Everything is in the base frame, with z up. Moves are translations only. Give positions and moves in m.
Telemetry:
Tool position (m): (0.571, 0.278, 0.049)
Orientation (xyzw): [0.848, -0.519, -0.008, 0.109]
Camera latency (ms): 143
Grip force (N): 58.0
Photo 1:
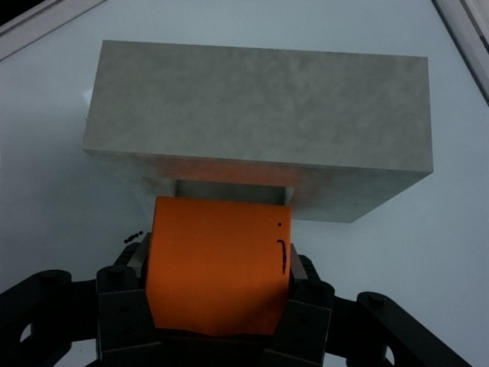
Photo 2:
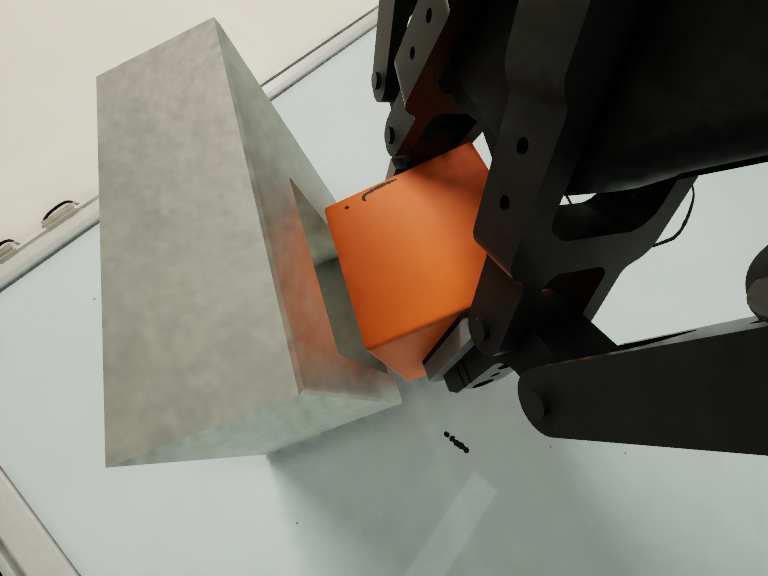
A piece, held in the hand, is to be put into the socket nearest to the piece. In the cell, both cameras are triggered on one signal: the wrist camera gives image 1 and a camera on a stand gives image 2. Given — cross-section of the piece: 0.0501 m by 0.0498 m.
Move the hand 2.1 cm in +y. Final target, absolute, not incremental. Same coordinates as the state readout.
(0.571, 0.299, 0.049)
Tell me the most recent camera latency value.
143 ms
